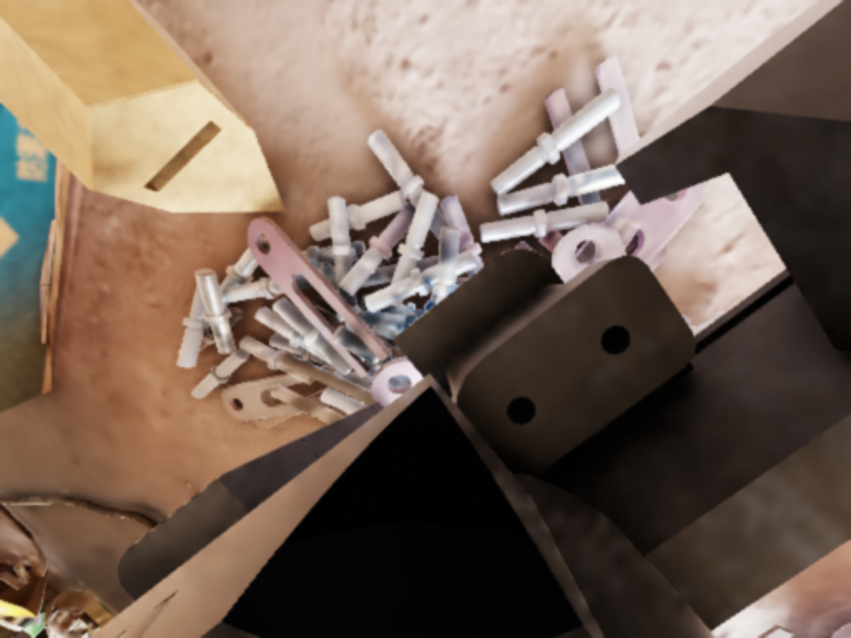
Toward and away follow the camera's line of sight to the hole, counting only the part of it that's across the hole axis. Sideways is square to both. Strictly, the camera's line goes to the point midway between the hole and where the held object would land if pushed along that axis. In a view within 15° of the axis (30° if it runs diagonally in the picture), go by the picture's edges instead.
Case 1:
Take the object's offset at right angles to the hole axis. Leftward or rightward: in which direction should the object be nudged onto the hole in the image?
Leftward
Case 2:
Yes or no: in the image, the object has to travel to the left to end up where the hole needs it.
Yes
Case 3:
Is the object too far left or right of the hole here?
right
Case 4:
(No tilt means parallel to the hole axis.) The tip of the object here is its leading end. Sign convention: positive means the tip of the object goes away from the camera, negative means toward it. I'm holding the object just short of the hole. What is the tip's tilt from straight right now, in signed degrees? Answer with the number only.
-14.1
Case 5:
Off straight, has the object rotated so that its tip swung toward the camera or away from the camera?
Toward the camera
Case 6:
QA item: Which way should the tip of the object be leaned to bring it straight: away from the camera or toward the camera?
The tip should be leaned 14.1° away from the camera.
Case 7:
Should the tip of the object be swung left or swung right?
It should be swung right.
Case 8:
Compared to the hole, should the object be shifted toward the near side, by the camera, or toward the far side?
Toward the near side, 13 mm.
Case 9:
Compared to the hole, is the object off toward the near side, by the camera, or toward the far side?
Toward the far side, 13 mm.
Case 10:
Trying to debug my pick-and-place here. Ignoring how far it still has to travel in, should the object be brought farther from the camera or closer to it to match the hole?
Closer
